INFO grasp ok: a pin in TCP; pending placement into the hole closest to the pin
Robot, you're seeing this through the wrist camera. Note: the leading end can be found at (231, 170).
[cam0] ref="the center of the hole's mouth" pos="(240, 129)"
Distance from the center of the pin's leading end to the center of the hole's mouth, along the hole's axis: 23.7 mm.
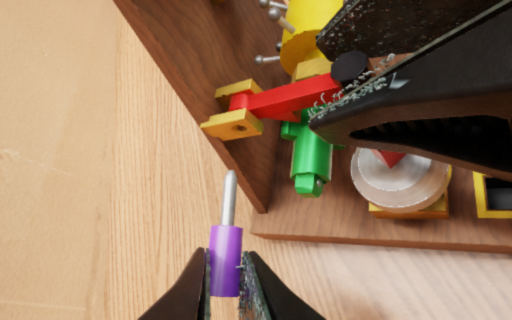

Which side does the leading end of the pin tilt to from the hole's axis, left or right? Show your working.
Leading end at (231, 170)
50 mm back along its center line: (221, 293)
If it were straight, that would be at (208, 291)
The difference has a component of 12.7 px right
At about 2.6 px/mm, that's 12.7 / 2.6 = 4.9 mm
Its back end leans asin(4.9 / 50) = 6° that way, so its leading end points left
Final answer: Left
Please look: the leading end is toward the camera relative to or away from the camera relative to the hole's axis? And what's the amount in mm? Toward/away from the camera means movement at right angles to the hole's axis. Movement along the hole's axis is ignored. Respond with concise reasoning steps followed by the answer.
Leading end at (231, 170), hole at (240, 129)
Gap along the axis ≈ 23.7 mm
Pushed straight in, it lands at (240, 123)
Its miss has a component of 5.5 px toward the camera
Scale that way ≈ 0.96 px/mm
Offset = 5.5 / 0.96 = 5.7 mm
Final answer: Toward, 5.7 mm
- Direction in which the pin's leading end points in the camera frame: [0.05, -0.93, 0.36]
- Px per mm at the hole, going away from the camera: 0.9
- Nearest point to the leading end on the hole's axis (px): (231, 174)
